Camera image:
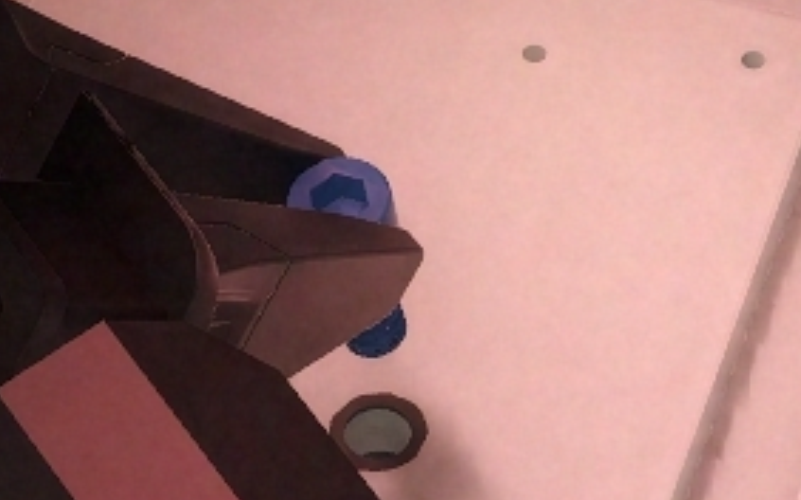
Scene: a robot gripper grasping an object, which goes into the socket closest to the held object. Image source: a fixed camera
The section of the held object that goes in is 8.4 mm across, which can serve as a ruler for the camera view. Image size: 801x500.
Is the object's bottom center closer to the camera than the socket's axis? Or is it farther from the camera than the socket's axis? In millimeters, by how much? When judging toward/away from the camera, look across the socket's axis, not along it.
0.6 mm farther
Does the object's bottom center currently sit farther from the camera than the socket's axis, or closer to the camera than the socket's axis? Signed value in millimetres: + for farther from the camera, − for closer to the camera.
+0.6
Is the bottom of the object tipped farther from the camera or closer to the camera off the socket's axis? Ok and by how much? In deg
3° farther
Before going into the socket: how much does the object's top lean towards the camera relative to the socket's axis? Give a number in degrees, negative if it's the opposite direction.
+3
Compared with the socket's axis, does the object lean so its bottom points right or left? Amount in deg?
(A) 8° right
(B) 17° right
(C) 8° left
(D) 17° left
A
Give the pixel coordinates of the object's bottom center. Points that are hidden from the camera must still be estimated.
[375, 331]
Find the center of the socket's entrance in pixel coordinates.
[377, 431]
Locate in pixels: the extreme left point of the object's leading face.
[342, 335]
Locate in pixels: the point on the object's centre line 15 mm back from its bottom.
[355, 262]
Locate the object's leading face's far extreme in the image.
[373, 304]
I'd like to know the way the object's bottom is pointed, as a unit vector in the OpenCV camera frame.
[0.12, 0.57, 0.81]
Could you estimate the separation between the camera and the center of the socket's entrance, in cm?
60.9 cm
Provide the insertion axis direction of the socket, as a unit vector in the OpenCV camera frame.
[-0.01, 0.62, 0.79]
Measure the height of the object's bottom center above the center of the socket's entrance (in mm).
19.9
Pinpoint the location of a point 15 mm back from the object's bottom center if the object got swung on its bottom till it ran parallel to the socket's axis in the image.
[371, 256]
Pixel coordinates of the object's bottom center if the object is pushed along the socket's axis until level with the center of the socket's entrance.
[379, 427]
